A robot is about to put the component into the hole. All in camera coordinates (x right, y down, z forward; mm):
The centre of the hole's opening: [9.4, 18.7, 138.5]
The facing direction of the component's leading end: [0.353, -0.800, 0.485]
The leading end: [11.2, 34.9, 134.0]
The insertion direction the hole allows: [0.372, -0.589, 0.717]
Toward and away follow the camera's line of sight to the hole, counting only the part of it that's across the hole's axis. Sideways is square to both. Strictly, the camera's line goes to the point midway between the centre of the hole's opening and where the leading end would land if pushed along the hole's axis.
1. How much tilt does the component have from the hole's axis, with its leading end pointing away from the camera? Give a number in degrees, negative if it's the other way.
-18
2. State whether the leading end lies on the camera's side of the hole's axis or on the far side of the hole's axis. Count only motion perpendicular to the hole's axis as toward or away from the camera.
Far side
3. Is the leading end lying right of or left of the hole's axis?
Right
